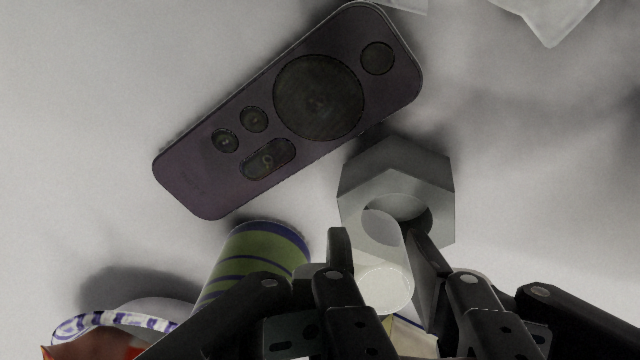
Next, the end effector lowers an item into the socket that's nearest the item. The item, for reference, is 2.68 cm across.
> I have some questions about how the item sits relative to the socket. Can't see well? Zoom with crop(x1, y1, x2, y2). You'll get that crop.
crop(260, 130, 490, 360)
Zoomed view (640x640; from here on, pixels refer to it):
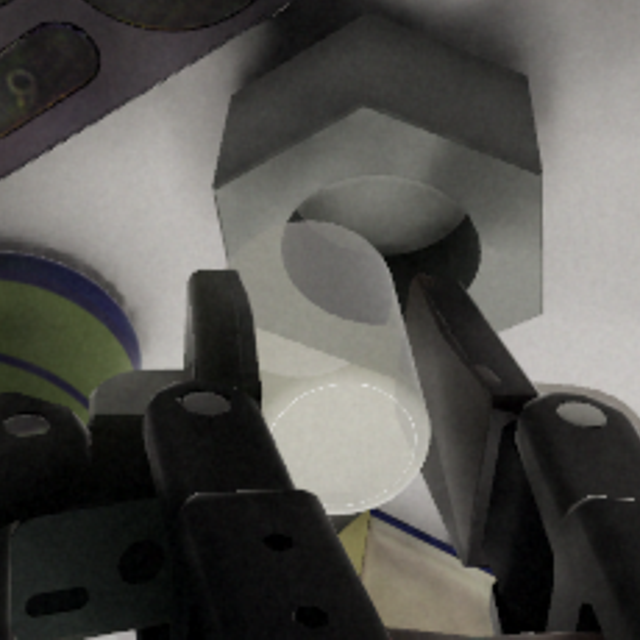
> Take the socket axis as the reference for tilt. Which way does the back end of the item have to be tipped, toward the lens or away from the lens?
Away from the lens
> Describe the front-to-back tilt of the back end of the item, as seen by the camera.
Leaning toward the camera
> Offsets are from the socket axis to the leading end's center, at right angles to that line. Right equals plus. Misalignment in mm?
-11.0 mm
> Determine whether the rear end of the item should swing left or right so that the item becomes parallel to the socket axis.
Left
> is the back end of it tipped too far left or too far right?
right
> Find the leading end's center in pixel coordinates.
[304, 300]
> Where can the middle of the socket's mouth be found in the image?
[379, 253]
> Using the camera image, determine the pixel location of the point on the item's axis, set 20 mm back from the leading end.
[324, 375]
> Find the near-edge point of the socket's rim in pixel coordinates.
[385, 175]
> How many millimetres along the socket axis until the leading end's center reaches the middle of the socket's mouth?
12.0 mm
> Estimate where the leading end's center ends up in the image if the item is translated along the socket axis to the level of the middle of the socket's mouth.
[309, 248]
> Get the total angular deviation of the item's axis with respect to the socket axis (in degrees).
17
